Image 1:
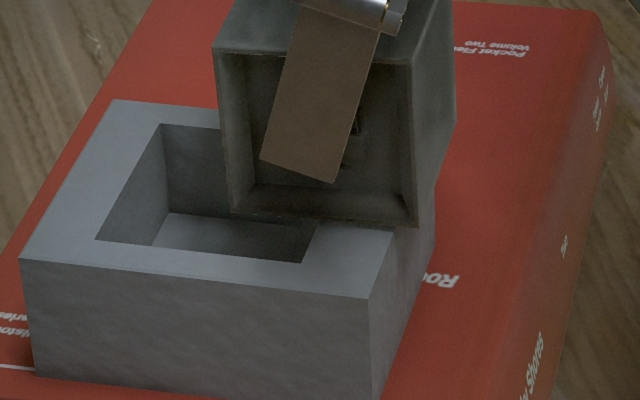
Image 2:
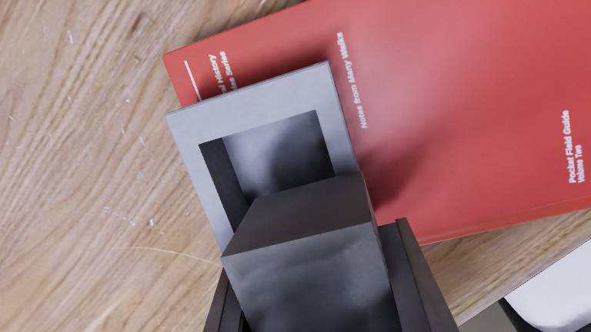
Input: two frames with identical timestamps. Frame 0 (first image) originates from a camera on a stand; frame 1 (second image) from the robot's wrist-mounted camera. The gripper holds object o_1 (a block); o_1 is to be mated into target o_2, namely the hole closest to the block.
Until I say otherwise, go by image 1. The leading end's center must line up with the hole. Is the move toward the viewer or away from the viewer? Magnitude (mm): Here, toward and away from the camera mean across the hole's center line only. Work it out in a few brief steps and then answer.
Image 1: leading end at (346, 165), hole at (226, 190)
Image 2: leading end at (322, 233), hole at (274, 184)
Let g be the gap along the axis, d the offset away from image 1's camera, and s the offset to the right in image 1
s ≈ 34.1 mm
In image 1 it looks 4.0 mm out along the axis: 0.82 g + 0.57 d - 0.02 s = 4.0
In image 2 it looks 12.6 mm out along the axis: 0.39 g - 0.78 d + 0.48 s = 12.6
Solving: g = 1.7 mm, d = 5.7 mm
So: 5.7 mm toward

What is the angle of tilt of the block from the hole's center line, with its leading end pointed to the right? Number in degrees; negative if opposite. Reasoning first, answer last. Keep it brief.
Leading end at (346, 165)
10 mm back along its center line: (343, 136)
If it were straight, that would be at (344, 136)
The difference has a component of 0.7 px to the left
At about 3.55 px/mm, that's 0.7 / 3.55 = 0.2 mm
Its back end leans asin(0.2 / 10) = 1° that way, so its leading end points to the right
So: 1
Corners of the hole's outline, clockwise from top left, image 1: (159, 123), (353, 142), (301, 263), (93, 239)
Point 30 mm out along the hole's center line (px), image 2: (262, 210)
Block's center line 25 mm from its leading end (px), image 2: (320, 260)
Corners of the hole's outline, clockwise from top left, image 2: (197, 144), (315, 109), (349, 222), (239, 247)
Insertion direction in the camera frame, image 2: [0.11, -0.31, 0.94]
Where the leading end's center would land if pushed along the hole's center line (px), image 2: (322, 231)
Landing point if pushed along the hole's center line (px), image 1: (346, 170)
